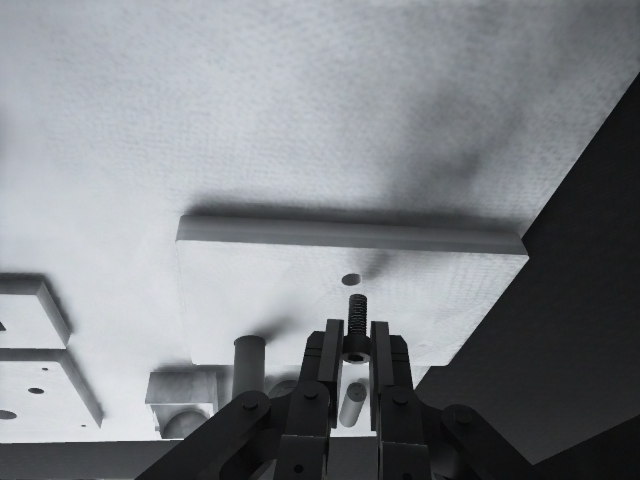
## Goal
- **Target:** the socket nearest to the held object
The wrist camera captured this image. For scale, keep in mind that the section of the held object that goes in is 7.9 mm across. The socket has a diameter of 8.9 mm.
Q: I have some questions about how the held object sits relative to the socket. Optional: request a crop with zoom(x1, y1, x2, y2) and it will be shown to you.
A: zoom(320, 260, 430, 370)
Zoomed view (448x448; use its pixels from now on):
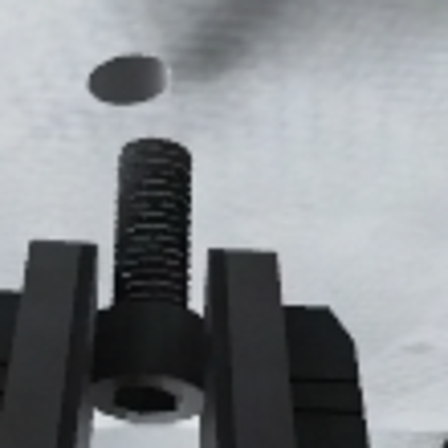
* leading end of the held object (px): [155, 154]
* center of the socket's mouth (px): [129, 81]
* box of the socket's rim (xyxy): [88, 56, 170, 105]
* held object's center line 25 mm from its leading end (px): [148, 373]
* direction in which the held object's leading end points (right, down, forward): [0.08, -0.79, 0.60]
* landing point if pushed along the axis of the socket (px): [146, 92]

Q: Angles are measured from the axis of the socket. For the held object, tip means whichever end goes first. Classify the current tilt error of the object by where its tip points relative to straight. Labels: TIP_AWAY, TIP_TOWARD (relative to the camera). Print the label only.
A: TIP_TOWARD

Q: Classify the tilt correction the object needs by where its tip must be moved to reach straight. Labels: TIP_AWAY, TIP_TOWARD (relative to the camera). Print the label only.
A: TIP_AWAY

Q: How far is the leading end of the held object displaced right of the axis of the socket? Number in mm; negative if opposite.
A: +2

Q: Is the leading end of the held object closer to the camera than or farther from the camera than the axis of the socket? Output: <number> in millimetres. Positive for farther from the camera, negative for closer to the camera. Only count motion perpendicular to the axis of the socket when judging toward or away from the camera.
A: +2

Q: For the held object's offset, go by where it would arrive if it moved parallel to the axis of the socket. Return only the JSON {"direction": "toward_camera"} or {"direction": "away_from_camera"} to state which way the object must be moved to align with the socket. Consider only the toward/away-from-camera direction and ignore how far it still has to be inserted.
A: {"direction": "toward_camera"}

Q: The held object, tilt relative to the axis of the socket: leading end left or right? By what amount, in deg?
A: right, 9°
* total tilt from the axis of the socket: 9°
